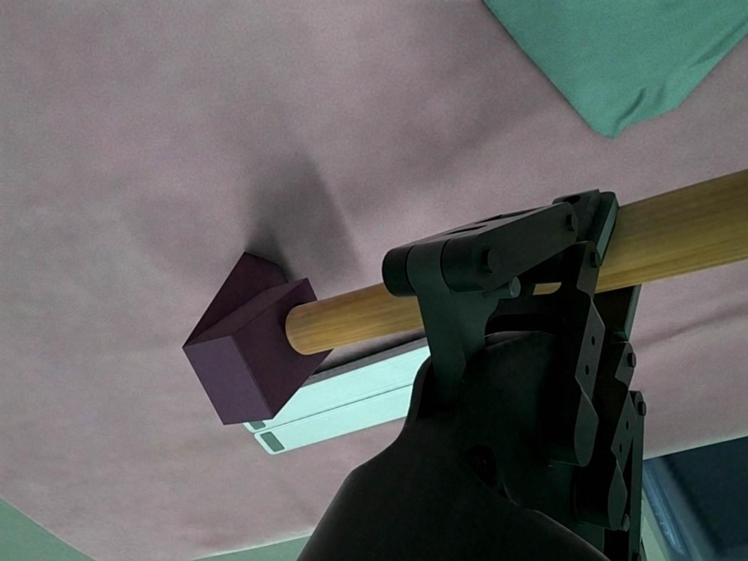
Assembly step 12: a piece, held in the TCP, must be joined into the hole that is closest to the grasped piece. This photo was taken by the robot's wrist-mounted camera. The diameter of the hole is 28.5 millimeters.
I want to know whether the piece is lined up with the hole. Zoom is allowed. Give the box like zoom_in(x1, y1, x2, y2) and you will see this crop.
zoom_in(140, 180, 420, 460)
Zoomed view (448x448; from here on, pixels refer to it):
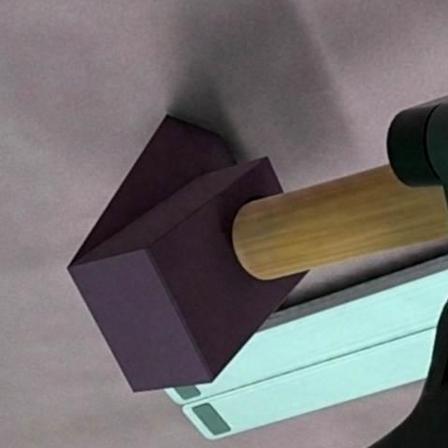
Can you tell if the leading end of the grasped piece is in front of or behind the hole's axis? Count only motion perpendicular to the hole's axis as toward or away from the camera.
In front
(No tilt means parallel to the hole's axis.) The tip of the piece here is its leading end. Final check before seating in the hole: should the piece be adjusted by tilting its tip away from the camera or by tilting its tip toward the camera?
It should be adjusted by tilting its tip 3.1° toward the camera.
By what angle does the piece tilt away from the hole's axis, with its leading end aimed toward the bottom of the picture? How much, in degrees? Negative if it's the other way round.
1.3
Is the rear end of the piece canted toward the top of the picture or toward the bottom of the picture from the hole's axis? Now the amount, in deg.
Up, 1.3°
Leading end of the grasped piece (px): (257, 241)
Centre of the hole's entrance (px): (263, 233)
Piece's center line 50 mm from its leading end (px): (378, 209)
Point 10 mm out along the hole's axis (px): (285, 228)
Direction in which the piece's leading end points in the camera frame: [-0.83, 0.25, 0.50]
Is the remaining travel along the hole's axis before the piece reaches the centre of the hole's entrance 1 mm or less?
No
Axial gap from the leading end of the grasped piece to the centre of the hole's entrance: 7.3 mm
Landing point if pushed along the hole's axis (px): (241, 245)
